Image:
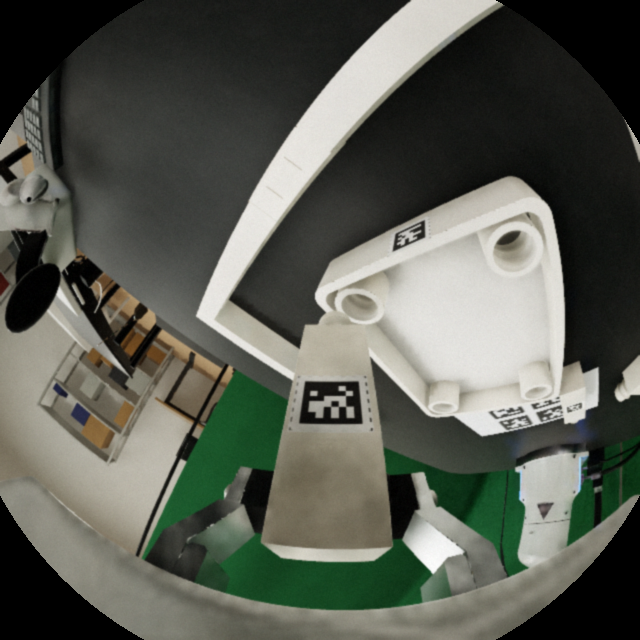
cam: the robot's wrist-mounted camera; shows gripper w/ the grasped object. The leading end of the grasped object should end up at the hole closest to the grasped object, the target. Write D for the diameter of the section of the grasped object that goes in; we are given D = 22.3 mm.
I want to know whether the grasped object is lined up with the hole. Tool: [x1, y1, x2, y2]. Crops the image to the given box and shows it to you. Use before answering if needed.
[230, 210, 450, 430]
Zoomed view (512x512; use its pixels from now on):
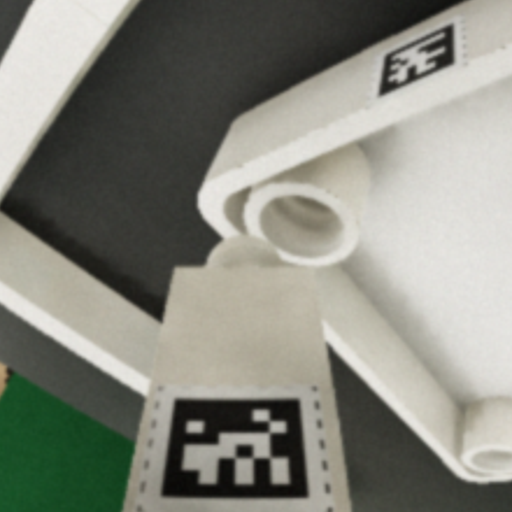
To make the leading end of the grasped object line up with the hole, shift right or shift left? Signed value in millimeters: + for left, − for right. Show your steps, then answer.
Leading end at (245, 266), hole at (301, 228)
Gap along the axis ≈ 15.2 mm
Pushed straight in, it lands at (259, 226)
Its miss has a component of 40.2 px left
Scale that way ≈ 3.58 px/mm
Offset = 40.2 / 3.58 = 11.2 mm
Answer: -11.2
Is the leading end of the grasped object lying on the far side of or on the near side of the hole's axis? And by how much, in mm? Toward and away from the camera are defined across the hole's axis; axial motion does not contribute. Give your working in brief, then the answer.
Leading end at (245, 266), hole at (301, 228)
Gap along the axis ≈ 15.2 mm
Pushed straight in, it lands at (259, 226)
Its miss has a component of 11.1 px to the far side
Scale that way ≈ 2.39 px/mm
Offset = 11.1 / 2.39 = 4.6 mm
Answer: far side, 4.6 mm
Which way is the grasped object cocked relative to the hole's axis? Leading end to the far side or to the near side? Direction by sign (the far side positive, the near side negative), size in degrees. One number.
24
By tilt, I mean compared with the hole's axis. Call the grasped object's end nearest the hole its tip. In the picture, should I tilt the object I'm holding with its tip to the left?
No
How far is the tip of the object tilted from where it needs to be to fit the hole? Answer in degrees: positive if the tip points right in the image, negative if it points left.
-10°
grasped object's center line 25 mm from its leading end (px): (244, 320)
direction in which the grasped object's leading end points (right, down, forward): [0.06, -0.48, 0.87]
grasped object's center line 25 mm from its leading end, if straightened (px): (216, 343)
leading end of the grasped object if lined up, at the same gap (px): (288, 269)
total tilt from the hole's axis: 26°
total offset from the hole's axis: 12.2 mm
